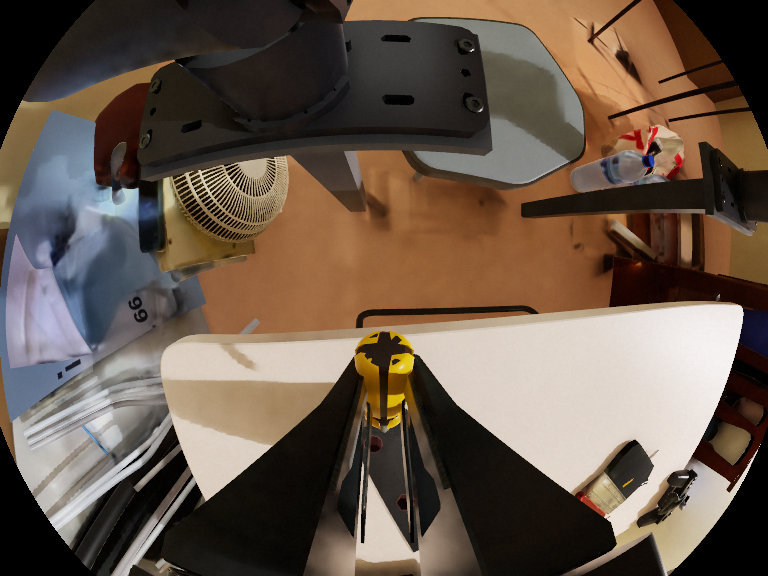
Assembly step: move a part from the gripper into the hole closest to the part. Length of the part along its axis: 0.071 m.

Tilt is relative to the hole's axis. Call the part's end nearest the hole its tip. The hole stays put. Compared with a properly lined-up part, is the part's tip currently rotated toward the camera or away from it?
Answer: The tip is rotated 2° away from the camera.
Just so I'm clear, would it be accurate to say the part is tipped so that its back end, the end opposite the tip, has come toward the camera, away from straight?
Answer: Yes
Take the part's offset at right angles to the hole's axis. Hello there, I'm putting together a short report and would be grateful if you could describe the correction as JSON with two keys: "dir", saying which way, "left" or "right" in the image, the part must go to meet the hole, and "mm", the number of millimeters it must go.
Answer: {"dir": "left", "mm": 5.7}
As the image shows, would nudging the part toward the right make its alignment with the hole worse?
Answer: Yes
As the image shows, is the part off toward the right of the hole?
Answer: Yes
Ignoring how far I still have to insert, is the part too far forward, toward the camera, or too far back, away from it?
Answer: It's too far back.
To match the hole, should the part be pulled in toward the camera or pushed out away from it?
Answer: Pulled in
